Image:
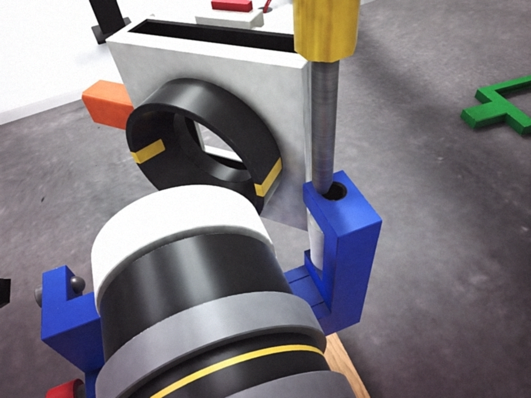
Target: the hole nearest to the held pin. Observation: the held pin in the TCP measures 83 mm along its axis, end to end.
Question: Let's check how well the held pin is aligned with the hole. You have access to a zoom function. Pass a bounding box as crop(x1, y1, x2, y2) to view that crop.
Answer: crop(260, 120, 370, 230)
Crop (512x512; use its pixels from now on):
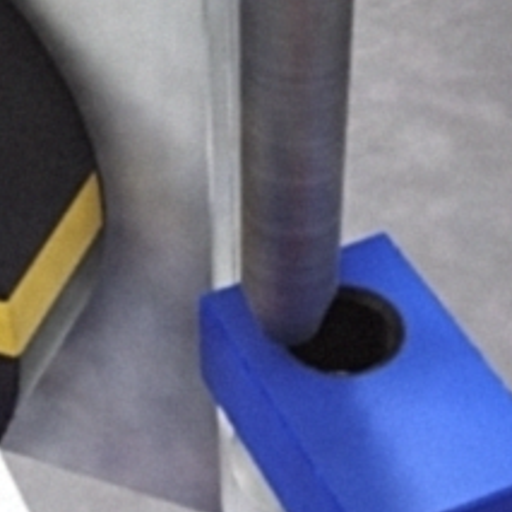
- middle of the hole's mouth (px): x=341, y=330
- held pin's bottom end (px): x=287, y=327
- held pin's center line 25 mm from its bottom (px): x=294, y=57
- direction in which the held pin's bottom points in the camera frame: [0.09, 0.66, 0.75]
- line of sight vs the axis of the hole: 42 deg
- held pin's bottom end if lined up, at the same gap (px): x=342, y=320
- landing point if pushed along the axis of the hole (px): x=287, y=336
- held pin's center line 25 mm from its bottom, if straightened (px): x=297, y=58
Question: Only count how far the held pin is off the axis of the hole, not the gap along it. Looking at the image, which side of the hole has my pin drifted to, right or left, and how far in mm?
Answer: Left, 3.9 mm
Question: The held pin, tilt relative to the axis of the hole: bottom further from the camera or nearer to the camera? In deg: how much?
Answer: 0 deg
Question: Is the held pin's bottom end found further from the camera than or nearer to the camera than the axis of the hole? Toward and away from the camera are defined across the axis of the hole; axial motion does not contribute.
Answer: nearer
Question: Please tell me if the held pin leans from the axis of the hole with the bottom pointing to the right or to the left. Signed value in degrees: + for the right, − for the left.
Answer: 0
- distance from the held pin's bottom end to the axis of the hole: 4.0 mm
